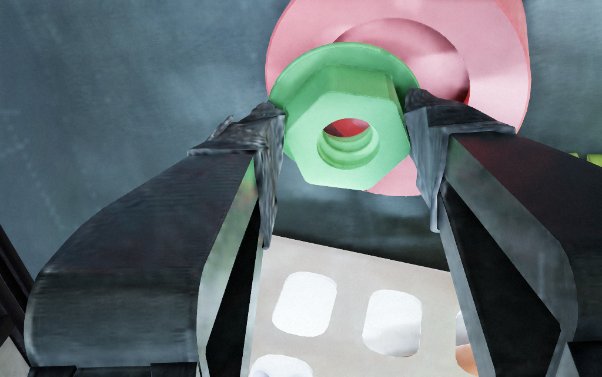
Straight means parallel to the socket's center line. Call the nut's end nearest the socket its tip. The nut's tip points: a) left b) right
a
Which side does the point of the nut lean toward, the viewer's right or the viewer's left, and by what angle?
The viewer's left, 14°
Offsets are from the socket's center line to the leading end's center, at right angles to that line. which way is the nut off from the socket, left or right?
left
